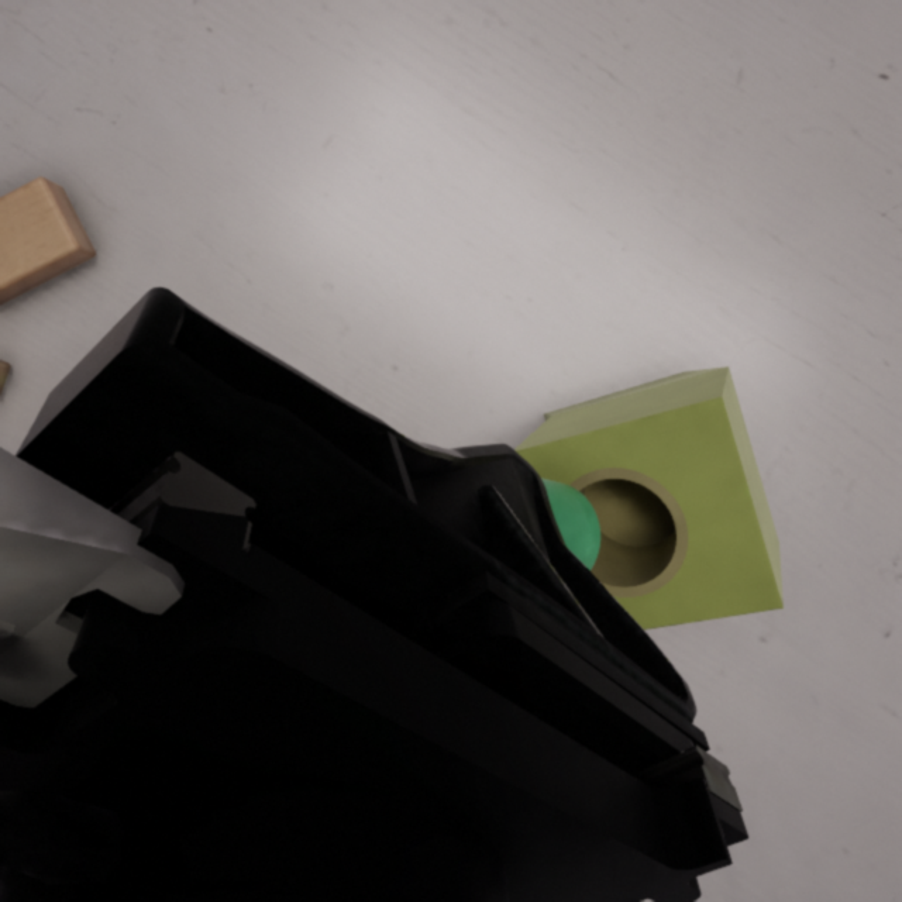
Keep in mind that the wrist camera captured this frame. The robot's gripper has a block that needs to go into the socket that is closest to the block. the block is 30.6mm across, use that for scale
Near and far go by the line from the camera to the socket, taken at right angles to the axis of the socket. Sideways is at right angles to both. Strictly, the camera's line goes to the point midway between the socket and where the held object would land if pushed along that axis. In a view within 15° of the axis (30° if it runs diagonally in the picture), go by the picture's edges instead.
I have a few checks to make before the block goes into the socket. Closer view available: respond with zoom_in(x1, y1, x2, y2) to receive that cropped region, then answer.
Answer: zoom_in(430, 310, 740, 620)
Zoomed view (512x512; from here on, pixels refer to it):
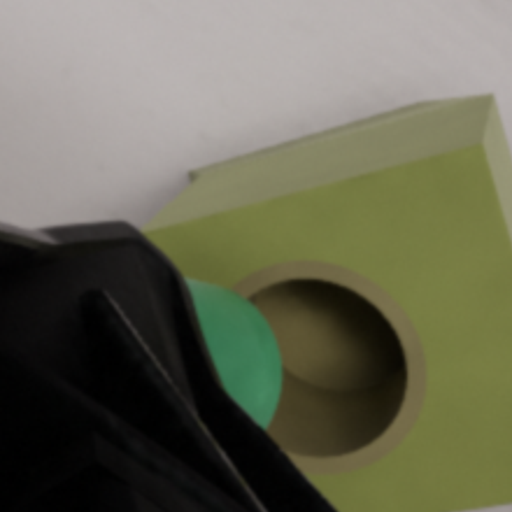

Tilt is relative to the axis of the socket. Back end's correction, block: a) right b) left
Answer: a

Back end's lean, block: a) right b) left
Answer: b

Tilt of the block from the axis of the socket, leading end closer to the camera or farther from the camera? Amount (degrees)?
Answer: 13 degrees farther

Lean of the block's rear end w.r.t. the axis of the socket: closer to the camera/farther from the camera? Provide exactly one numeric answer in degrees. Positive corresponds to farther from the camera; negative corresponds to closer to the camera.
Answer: -13
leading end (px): x=203, y=374
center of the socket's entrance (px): x=310, y=369
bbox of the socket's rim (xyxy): [219, 278, 407, 457]
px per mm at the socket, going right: 5.8
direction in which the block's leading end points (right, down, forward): [0.56, 0.14, 0.82]
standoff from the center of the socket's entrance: 14 mm
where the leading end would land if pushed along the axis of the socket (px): x=221, y=347
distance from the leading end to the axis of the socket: 16 mm
